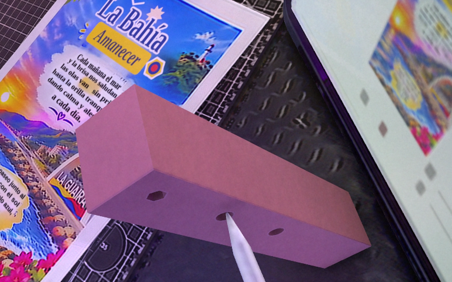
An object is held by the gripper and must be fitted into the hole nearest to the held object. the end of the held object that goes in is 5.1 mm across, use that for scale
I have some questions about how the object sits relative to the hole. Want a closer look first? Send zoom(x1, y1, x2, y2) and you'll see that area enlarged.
zoom(180, 172, 290, 282)
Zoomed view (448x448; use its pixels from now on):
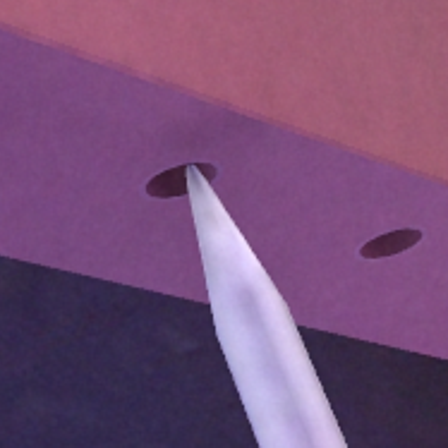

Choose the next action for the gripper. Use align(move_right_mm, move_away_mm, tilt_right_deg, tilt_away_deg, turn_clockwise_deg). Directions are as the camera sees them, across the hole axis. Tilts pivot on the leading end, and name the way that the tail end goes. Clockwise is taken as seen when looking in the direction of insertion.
align(-1.1, 9.4, -4, 22, 0)
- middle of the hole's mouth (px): (181, 180)
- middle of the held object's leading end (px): (190, 168)
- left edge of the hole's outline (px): (144, 191)
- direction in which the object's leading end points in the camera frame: [-0.27, -0.56, 0.79]
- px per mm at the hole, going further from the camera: 4.2
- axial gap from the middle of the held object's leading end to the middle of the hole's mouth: 3.1 mm
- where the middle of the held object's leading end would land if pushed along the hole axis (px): (181, 137)
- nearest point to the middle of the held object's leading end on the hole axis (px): (189, 210)
